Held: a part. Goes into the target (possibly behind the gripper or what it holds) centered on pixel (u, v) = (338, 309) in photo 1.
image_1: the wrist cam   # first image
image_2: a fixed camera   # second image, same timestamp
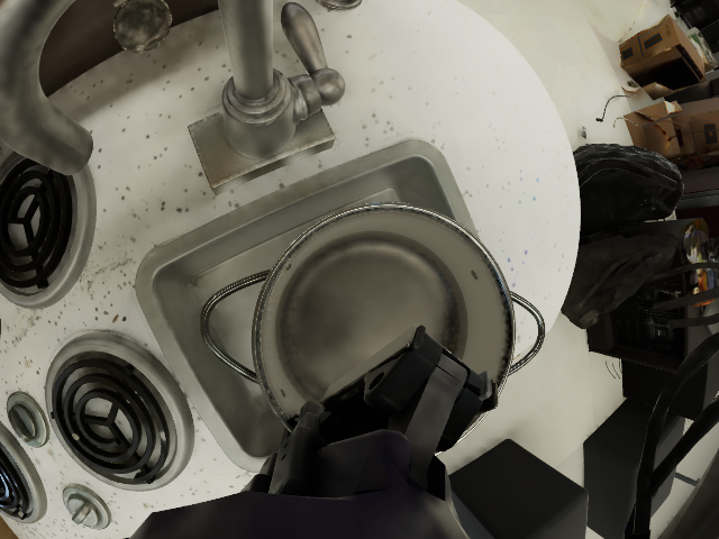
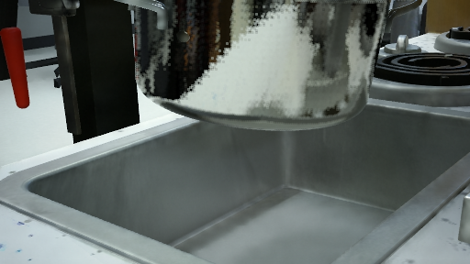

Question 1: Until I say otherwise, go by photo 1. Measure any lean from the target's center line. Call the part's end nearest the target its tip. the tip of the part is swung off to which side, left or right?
right
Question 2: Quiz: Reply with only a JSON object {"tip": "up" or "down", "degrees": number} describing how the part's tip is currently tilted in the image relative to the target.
{"tip": "down", "degrees": 5}
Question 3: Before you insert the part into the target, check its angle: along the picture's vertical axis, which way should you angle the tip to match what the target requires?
Up
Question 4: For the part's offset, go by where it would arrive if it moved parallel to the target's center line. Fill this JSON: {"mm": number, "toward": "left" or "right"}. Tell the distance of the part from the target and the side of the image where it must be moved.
{"mm": 16, "toward": "left"}
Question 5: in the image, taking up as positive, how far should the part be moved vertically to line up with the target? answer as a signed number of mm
+9 mm
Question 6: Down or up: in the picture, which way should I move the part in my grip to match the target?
up
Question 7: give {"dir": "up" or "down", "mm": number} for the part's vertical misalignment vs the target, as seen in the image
{"dir": "down", "mm": 9}
